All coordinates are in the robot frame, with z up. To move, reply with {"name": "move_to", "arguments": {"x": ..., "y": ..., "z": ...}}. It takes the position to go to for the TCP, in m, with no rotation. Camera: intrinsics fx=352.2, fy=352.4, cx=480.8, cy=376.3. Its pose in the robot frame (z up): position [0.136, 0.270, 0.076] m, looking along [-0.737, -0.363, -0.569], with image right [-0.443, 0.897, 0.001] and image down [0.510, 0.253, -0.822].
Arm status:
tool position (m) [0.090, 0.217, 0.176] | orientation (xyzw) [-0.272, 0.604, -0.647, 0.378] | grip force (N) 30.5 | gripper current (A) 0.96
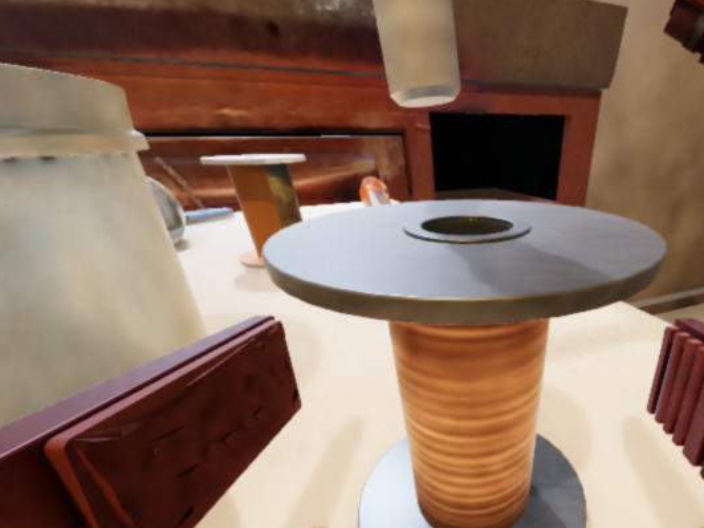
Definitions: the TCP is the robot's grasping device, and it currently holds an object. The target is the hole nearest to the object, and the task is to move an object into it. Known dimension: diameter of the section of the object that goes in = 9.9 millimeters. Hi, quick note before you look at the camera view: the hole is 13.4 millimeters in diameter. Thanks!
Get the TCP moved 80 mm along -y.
{"name": "move_to", "arguments": {"x": 0.090, "y": 0.137, "z": 0.176}}

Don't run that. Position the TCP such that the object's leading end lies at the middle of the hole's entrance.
{"name": "move_to", "arguments": {"x": 0.094, "y": 0.225, "z": 0.161}}

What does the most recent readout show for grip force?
30.5 N
